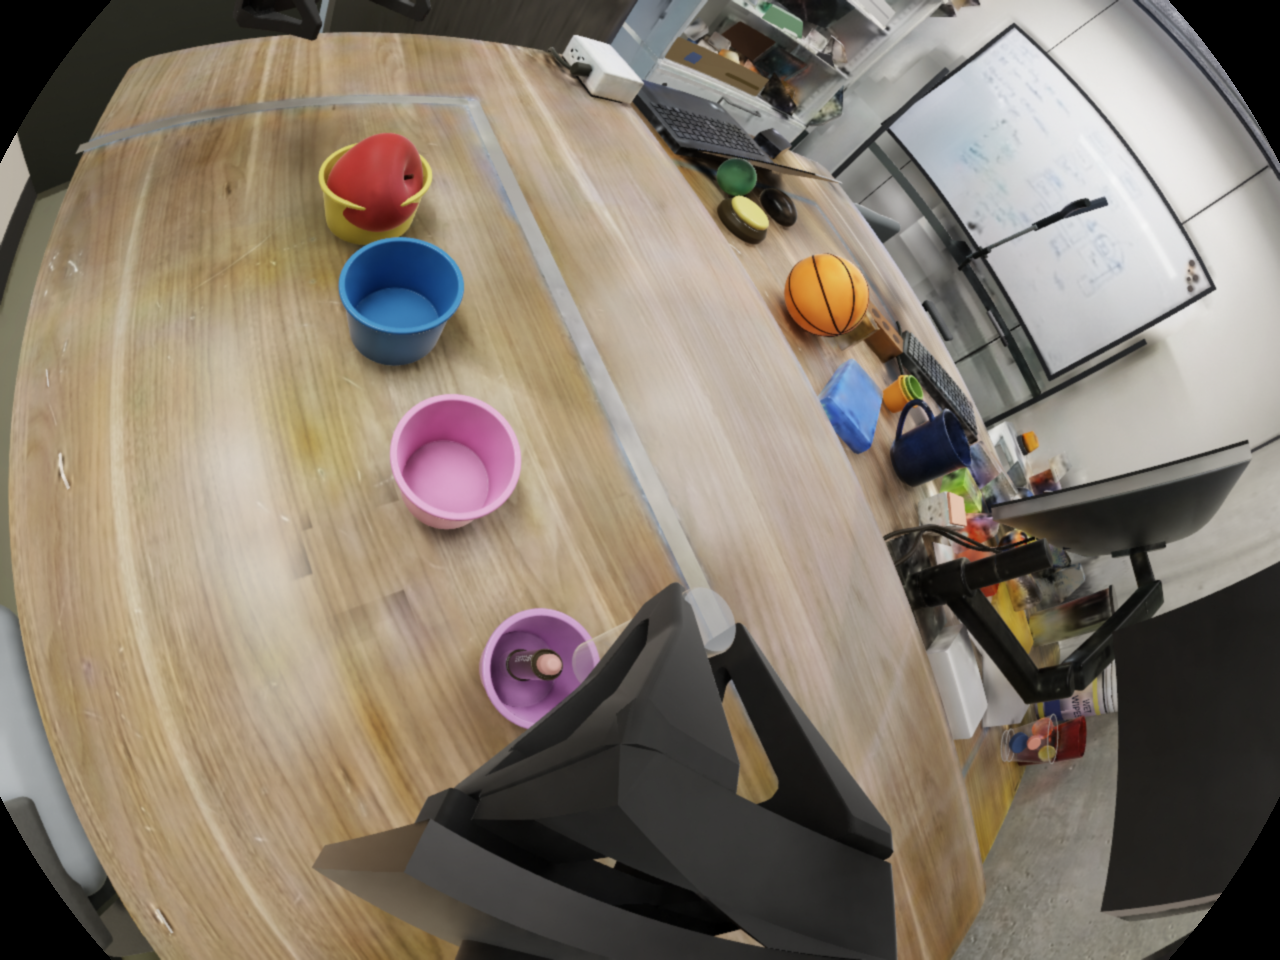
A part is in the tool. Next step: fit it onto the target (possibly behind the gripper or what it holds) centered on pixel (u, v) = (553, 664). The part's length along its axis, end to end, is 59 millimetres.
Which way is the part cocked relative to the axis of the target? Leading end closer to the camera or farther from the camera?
closer

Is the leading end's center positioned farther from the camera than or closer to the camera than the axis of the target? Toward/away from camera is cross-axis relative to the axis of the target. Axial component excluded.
closer

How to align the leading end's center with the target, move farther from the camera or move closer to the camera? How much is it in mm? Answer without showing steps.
2.9 mm farther

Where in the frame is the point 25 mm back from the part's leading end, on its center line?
x=638, y=651

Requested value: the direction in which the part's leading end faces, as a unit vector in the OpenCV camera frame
[-0.57, 0.48, 0.66]

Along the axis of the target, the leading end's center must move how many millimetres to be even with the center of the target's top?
53.5 mm

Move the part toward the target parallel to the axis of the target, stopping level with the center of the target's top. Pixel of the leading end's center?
x=547, y=667
